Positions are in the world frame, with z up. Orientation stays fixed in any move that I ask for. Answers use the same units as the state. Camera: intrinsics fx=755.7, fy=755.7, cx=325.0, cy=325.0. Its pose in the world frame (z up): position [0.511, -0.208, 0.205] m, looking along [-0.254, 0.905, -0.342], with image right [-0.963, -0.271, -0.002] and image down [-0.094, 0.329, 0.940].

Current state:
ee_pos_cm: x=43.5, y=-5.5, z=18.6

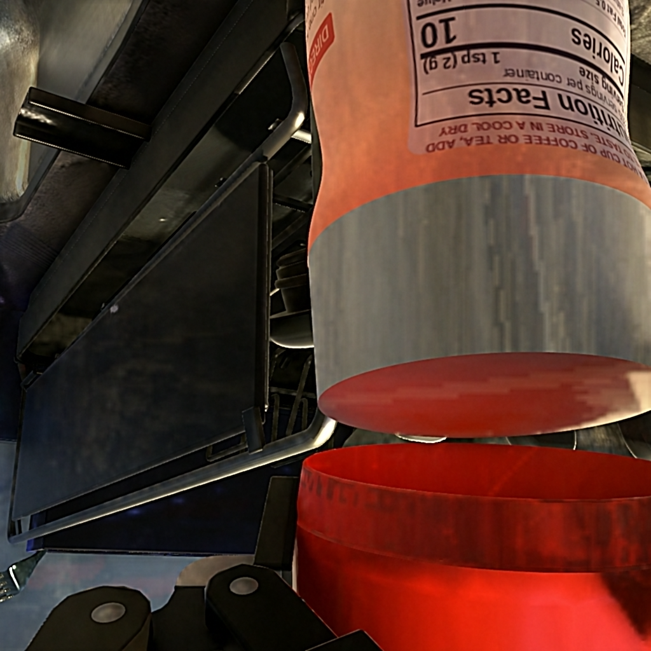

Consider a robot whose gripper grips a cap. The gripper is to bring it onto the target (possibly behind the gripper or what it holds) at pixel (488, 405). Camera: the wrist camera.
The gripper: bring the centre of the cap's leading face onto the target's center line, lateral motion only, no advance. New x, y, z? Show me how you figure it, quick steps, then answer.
Now at x=43.5, y=-5.5, z=18.6
Move by x=0.0, y=-0.1, z=0.0
x: 43.5 + 0.0 = 43.5
y: -5.5 - 0.1 = -5.6
z: 18.6 + 0.0 = 18.6
Answer: x=43.5, y=-5.6, z=18.6

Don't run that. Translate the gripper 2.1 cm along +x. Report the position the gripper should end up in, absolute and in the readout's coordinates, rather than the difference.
x=45.6, y=-5.5, z=18.6
